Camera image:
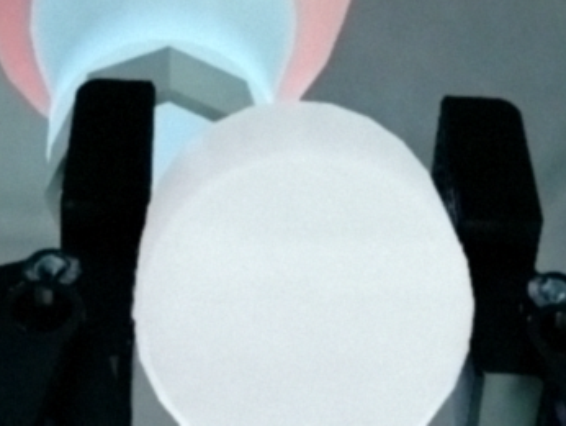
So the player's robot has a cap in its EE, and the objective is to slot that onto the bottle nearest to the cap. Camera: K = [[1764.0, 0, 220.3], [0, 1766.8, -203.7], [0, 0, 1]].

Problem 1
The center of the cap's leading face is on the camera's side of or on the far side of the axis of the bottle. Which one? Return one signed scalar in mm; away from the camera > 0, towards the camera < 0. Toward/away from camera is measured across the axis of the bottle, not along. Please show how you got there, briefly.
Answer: Leading end at (295, 253), bottle at (162, 200)
Gap along the axis ≈ 15.0 mm
Pushed straight on, it lands at (285, 187)
Its miss has a component of 3.4 px towards the camera
Scale that way ≈ 8.93 px/mm
Offset = 3.4 / 8.93 = 0.4 mm
=> -0.4
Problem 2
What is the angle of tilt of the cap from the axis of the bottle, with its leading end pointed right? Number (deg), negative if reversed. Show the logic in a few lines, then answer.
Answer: Leading end at (295, 253)
10 mm back along its center line: (300, 290)
If it were straight, that would be at (303, 304)
The difference has a component of 1.7 px left
At about 11.03 px/mm, that's 1.7 / 11.03 = 0.2 mm
Its back end leans asin(0.2 / 10) = 1° that way, so its leading end points right
=> 1
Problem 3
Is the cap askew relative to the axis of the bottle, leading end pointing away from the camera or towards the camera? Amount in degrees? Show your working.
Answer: Leading end at (295, 253)
10 mm back along its center line: (300, 290)
If it were straight, that would be at (303, 304)
The difference has a component of 14.1 px towards the camera
At about 10.16 px/mm, that's 14.1 / 10.16 = 1.4 mm
Its back end leans asin(1.4 / 10) = 8° that way, so its leading end points away from the camera
=> away, 8 degrees
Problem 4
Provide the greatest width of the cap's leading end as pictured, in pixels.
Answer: 312 px
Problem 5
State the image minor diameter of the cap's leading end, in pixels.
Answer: 304 px
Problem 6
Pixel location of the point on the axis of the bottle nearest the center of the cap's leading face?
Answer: (162, 268)
